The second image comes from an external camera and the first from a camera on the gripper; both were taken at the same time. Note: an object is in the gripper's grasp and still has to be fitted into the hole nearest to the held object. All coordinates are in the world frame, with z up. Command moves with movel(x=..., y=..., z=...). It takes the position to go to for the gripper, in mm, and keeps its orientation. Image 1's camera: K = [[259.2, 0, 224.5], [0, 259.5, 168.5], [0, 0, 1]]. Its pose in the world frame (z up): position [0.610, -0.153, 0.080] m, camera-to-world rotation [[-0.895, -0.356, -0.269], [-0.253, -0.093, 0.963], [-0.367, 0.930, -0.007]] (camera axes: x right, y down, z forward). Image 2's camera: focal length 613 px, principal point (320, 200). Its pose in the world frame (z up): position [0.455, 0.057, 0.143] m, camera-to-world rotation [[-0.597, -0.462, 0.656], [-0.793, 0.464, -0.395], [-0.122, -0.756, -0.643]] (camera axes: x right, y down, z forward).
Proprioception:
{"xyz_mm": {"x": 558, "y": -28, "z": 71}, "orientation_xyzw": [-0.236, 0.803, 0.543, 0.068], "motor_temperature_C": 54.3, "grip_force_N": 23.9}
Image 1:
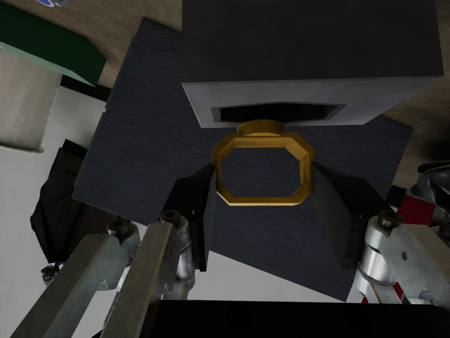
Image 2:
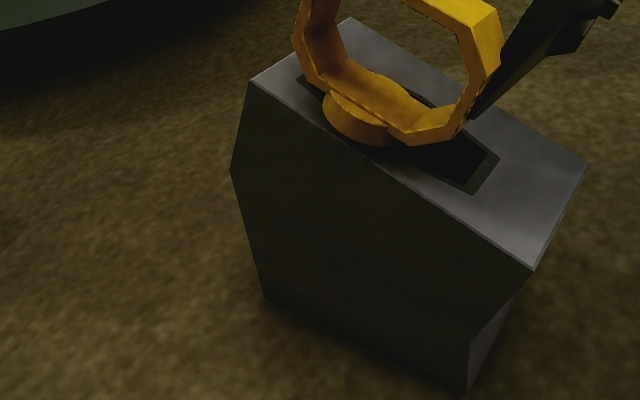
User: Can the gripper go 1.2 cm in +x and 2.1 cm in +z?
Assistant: movel(x=570, y=-28, z=92)
